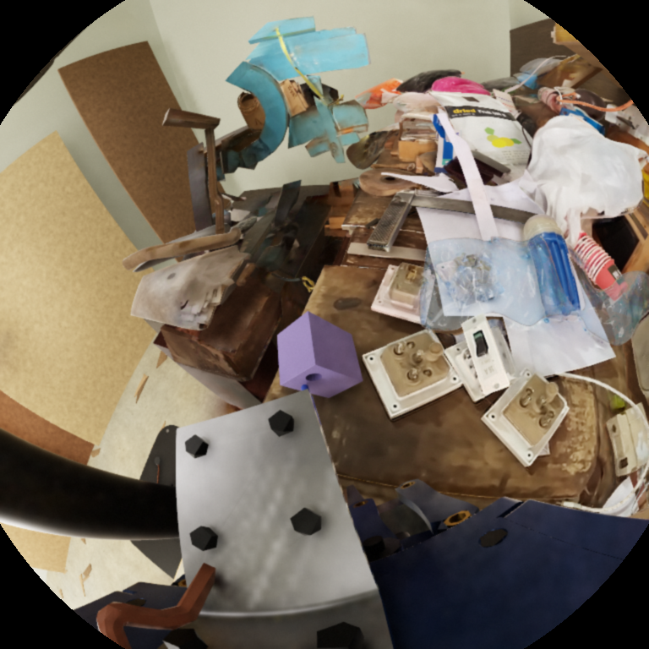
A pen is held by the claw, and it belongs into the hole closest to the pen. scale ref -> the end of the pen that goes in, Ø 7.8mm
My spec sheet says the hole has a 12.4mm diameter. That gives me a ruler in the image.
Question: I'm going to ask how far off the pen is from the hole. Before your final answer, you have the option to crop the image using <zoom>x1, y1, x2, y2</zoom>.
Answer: <zoom>260, 340, 360, 440</zoom>
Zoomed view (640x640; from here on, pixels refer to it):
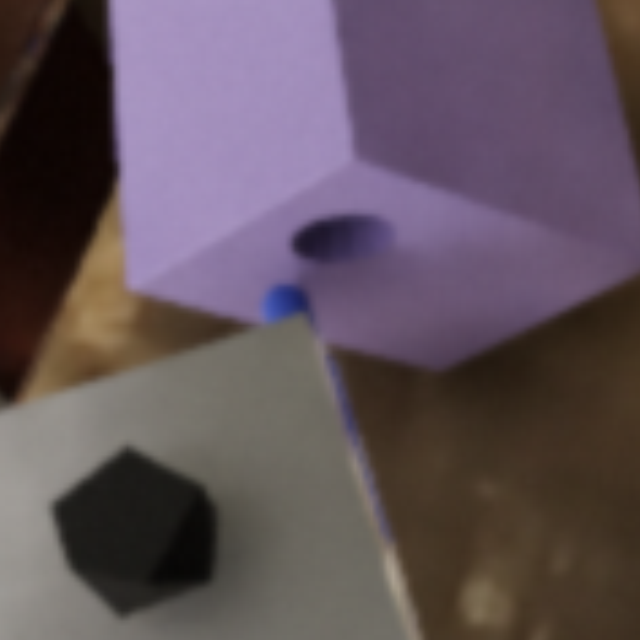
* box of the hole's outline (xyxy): [290, 214, 396, 262]

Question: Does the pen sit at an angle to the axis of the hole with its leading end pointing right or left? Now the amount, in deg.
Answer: left, 7°
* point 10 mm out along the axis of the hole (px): (354, 316)

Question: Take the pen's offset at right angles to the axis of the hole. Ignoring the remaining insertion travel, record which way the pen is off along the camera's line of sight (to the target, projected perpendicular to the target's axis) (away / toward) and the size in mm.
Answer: Away, 10 mm

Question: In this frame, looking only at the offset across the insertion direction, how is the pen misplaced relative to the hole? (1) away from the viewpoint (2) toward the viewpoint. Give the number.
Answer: 1
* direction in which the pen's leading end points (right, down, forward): [-0.27, -0.62, 0.74]
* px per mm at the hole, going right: 8.6
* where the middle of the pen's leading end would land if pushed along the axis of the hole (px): (281, 282)
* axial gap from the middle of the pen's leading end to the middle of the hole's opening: 2 mm

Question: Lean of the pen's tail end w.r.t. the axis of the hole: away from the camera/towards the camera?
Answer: towards

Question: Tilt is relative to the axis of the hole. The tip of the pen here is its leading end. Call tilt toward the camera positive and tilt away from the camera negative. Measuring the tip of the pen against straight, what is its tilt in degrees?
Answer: -12°
